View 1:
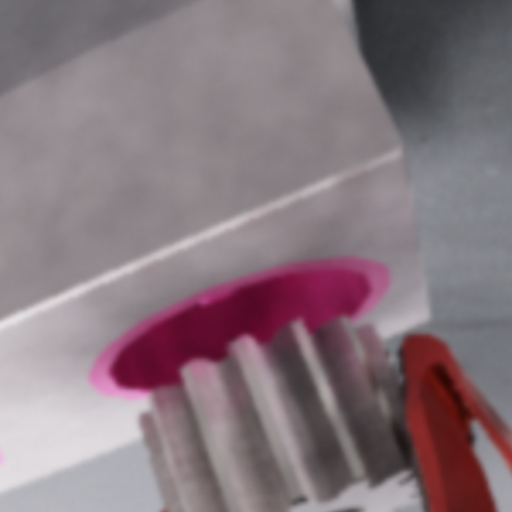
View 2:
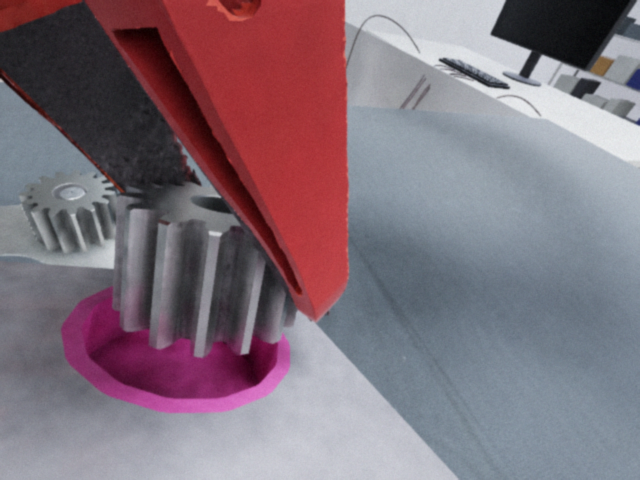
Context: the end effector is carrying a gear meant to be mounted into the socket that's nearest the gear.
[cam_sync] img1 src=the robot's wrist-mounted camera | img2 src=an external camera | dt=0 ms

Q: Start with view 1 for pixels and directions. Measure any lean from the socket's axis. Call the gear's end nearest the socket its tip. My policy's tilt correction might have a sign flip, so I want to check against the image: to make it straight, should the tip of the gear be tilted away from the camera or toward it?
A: The tip should be tilted toward the camera.
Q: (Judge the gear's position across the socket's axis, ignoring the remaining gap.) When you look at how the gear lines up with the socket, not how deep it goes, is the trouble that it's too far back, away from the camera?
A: Yes
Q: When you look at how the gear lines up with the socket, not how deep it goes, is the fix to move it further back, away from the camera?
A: No
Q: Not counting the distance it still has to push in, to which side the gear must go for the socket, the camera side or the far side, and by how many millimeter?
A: To the camera side, 3.0 mm.
